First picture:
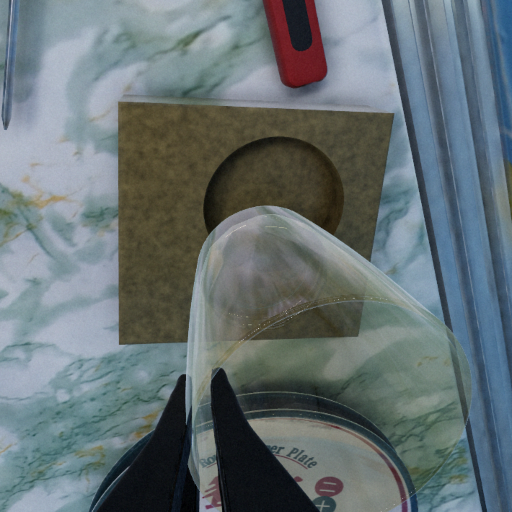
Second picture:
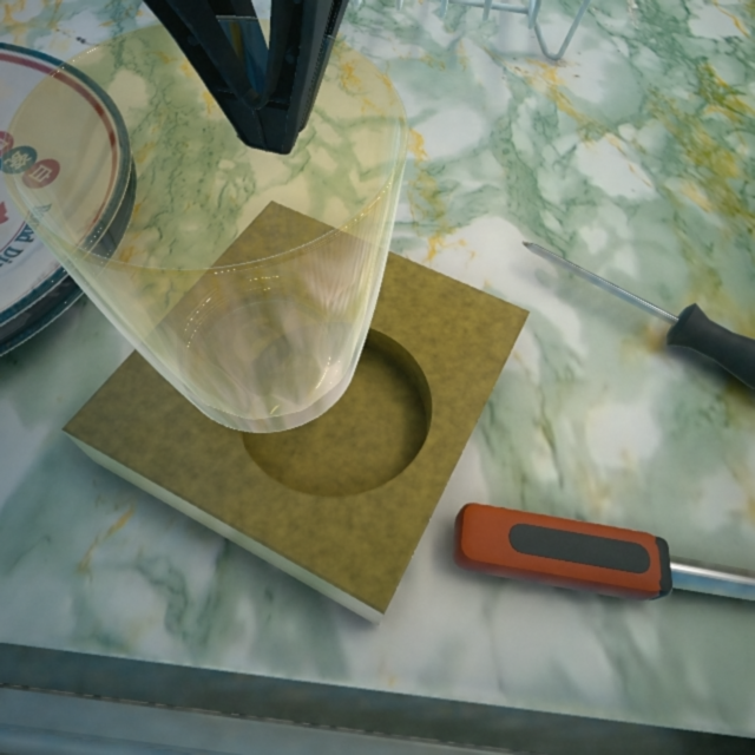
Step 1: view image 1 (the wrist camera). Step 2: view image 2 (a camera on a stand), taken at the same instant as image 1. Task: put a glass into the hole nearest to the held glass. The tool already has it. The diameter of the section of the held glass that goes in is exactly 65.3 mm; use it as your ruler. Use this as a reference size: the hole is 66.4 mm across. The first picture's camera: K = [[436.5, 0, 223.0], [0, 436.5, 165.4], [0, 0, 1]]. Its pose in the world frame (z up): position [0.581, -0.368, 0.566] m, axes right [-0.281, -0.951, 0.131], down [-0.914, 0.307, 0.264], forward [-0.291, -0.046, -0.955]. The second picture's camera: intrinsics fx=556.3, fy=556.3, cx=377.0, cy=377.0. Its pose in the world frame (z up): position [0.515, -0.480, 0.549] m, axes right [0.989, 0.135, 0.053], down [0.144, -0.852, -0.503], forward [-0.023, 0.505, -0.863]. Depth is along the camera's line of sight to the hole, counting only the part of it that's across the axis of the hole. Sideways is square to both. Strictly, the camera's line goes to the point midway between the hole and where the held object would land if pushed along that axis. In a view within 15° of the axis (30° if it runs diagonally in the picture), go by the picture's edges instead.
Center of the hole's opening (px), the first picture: (275, 207)
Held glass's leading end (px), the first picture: (261, 264)
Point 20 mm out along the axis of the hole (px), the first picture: (286, 224)
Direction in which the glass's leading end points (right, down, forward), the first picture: [-0.14, -0.28, 0.95]
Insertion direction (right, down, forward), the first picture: [-0.13, -0.26, 0.96]
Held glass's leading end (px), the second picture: (270, 355)
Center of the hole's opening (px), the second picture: (334, 401)
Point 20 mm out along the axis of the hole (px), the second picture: (334, 371)
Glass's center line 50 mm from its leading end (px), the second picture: (246, 257)
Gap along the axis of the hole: 0.7 mm
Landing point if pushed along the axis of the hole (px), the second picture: (270, 356)
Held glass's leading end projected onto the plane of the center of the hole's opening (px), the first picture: (260, 263)

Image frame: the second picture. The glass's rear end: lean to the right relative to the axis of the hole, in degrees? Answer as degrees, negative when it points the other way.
-1

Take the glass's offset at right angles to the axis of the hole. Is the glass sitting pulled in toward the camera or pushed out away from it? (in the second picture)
Pushed out away from the camera, 21.1 mm.

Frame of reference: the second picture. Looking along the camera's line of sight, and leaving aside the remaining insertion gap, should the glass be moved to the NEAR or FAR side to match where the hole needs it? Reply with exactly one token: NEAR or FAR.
NEAR

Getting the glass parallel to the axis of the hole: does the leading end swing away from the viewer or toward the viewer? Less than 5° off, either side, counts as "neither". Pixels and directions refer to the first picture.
neither

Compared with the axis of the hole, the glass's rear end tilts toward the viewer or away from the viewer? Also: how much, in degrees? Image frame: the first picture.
Away, 1°
